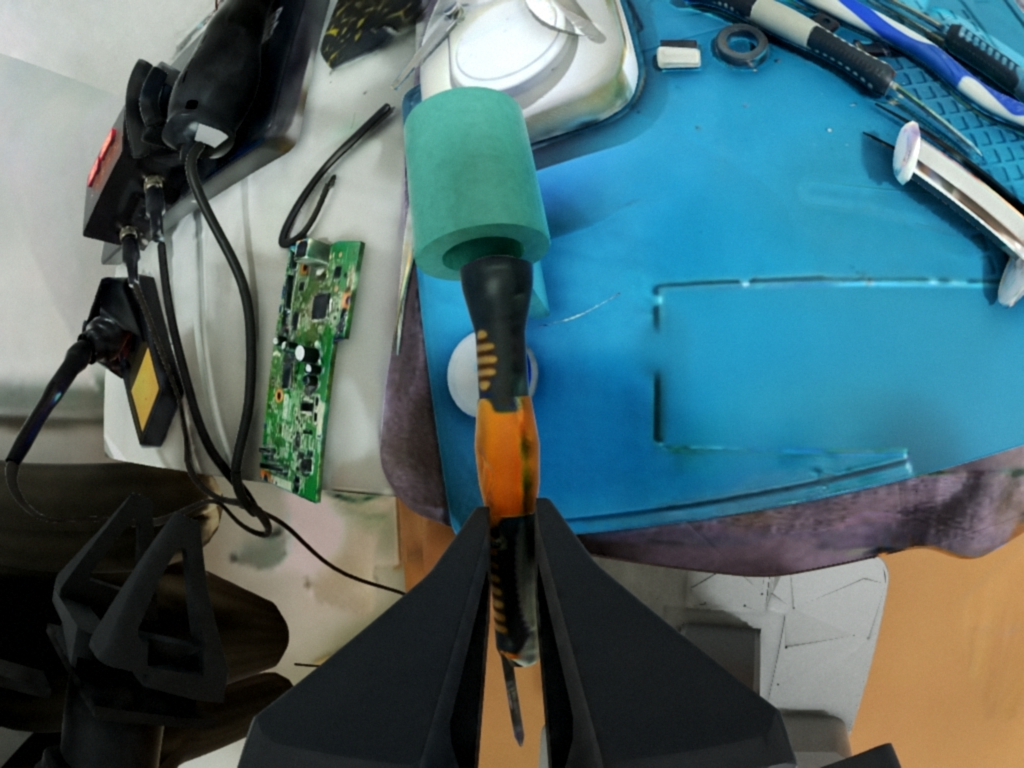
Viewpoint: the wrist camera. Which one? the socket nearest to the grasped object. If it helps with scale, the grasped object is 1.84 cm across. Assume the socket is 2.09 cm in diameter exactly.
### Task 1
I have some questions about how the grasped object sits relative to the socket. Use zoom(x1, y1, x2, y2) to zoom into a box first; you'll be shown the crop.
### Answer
zoom(310, 220, 650, 560)
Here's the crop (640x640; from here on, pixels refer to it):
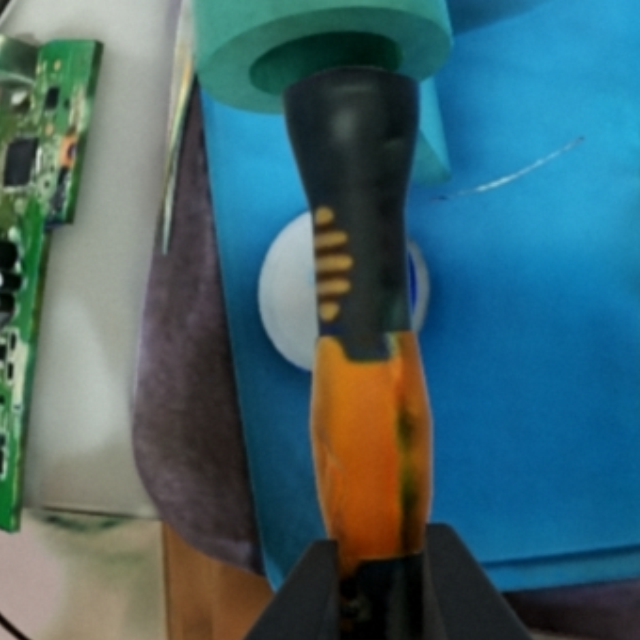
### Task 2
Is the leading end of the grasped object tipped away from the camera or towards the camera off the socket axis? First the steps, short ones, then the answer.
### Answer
If it were straight, the grasped object would be seen about 67° from end-on
It's seen about 73° from end-on
Its back end leans 73 - 67 = 6° away from the camera, so its leading end points towards the camera
So: towards
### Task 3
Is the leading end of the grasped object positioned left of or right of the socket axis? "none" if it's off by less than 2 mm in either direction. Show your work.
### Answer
Leading end at (350, 77), socket at (326, 67)
Gap along the axis ≈ 2.7 mm
Pushed straight in, it lands at (347, 59)
Its miss has a component of 21.9 px right
Scale that way ≈ 7.57 px/mm
Offset = 21.9 / 7.57 = 2.9 mm
So: right
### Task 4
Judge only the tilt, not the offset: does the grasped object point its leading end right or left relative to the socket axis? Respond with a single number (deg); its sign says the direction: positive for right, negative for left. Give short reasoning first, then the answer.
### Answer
Leading end at (350, 77)
50 mm back along its center line: (373, 464)
If it were straight, that would be at (411, 463)
The difference has a component of 37.4 px left
At about 8.09 px/mm, that's 37.4 / 8.09 = 4.6 mm
Its back end leans asin(4.6 / 50) = 5° that way, so its leading end points right
So: 5
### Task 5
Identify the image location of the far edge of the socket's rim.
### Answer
(331, 96)
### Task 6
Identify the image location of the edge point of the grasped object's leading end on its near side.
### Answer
(347, 58)
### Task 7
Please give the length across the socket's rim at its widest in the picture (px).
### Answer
158
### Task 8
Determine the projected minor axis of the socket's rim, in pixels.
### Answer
64
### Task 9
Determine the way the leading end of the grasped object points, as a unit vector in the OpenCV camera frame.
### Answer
[-0.06, -1.00, 0.04]
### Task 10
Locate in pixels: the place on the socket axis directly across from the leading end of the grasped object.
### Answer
(329, 85)
